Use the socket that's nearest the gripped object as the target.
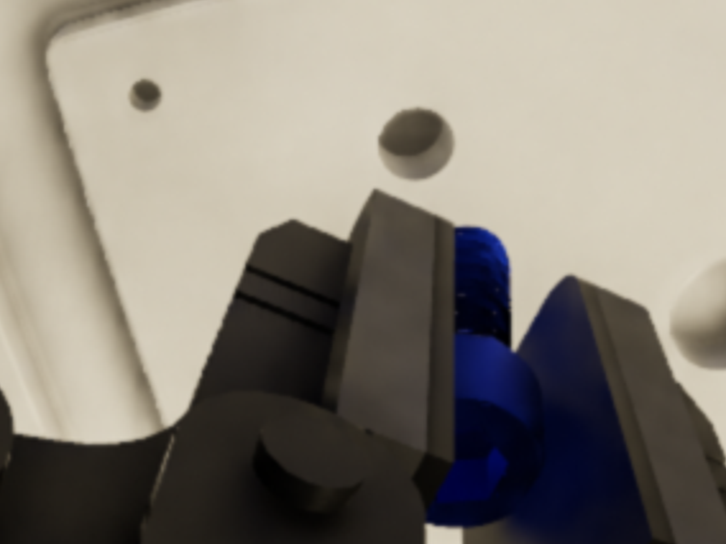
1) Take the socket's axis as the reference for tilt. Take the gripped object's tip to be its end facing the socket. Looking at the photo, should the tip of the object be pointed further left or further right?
It should be pointed further left.

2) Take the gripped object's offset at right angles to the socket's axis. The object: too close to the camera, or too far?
Too far

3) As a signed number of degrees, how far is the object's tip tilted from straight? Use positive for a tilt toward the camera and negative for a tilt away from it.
+3°

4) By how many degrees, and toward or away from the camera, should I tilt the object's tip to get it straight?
3 degrees, away from the camera.

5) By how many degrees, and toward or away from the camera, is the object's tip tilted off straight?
3 degrees, toward the camera.
